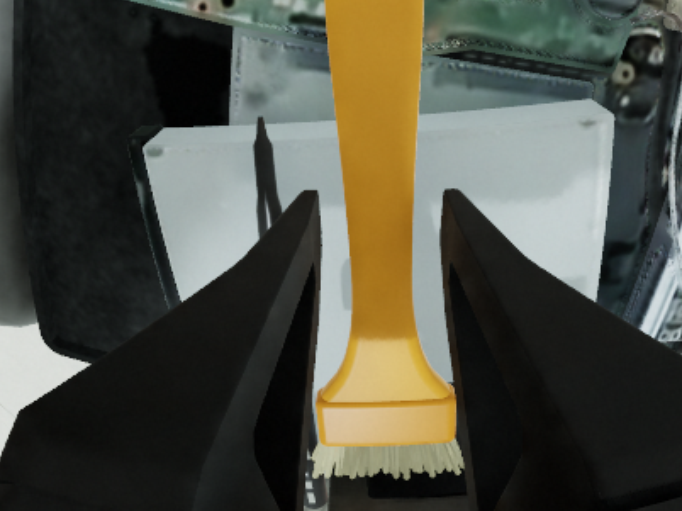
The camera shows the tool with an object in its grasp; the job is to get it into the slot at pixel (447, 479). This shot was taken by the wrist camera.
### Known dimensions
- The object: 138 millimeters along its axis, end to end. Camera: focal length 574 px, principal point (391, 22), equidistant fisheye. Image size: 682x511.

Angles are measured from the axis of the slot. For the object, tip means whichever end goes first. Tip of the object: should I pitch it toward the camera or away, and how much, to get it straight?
Away, 7°
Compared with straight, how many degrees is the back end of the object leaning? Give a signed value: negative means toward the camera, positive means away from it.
+7°
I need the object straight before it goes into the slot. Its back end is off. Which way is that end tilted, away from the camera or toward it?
Away from the camera.
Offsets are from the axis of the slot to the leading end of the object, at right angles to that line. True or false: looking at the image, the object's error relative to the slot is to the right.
False
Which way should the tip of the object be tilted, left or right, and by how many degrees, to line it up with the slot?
Right, 2 degrees
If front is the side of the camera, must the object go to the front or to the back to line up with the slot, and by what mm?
To the front, 1.4 mm.
